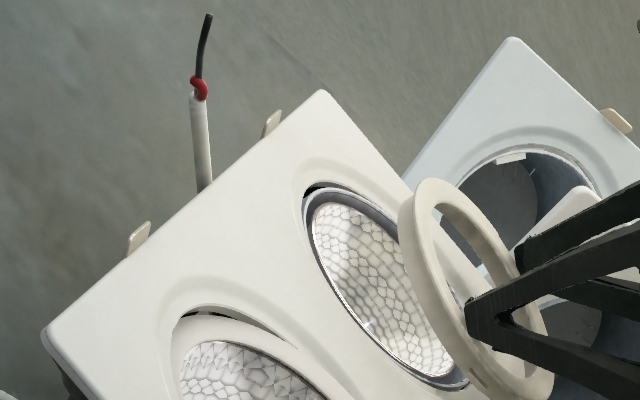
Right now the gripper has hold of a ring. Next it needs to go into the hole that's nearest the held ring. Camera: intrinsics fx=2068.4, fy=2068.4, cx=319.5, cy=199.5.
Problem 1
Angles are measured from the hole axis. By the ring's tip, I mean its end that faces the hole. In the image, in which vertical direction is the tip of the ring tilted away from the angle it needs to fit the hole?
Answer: Up
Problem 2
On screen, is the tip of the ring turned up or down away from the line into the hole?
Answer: up
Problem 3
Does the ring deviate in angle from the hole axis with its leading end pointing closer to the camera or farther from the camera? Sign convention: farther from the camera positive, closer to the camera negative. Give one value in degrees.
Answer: -1
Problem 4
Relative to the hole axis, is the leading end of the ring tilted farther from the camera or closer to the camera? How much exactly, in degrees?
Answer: 1° closer
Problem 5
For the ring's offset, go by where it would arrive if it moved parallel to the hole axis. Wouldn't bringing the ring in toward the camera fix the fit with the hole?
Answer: Yes
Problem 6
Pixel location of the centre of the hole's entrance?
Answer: (396, 279)
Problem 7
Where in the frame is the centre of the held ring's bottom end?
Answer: (462, 301)
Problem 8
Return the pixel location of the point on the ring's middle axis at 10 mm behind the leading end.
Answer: (487, 288)
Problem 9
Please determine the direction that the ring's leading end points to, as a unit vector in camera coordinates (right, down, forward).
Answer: [-0.81, 0.46, 0.37]
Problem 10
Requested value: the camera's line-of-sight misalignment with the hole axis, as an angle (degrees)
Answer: 68
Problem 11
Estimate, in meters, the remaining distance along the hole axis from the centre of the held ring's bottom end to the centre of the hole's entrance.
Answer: 0.0127 m
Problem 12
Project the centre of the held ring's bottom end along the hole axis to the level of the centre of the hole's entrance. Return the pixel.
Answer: (435, 321)
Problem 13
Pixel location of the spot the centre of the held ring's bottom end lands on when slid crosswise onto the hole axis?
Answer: (423, 258)
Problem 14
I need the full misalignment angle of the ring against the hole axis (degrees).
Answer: 9
